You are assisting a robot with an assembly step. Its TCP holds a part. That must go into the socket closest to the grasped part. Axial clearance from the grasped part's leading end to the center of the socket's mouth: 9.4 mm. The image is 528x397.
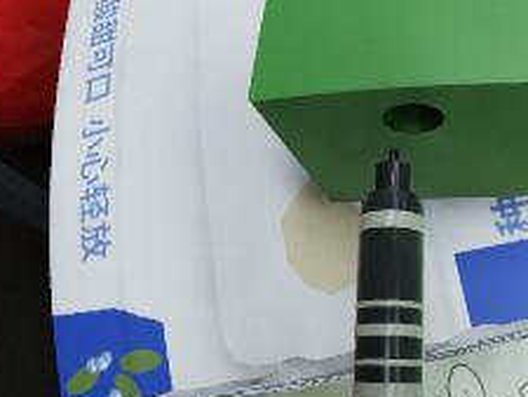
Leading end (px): (394, 148)
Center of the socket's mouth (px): (413, 119)
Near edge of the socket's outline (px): (414, 103)
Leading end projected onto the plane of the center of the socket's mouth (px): (395, 107)
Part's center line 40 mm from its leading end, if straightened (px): (390, 354)

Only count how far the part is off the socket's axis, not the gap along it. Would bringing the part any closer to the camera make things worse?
Yes

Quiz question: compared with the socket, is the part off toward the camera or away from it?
Toward it
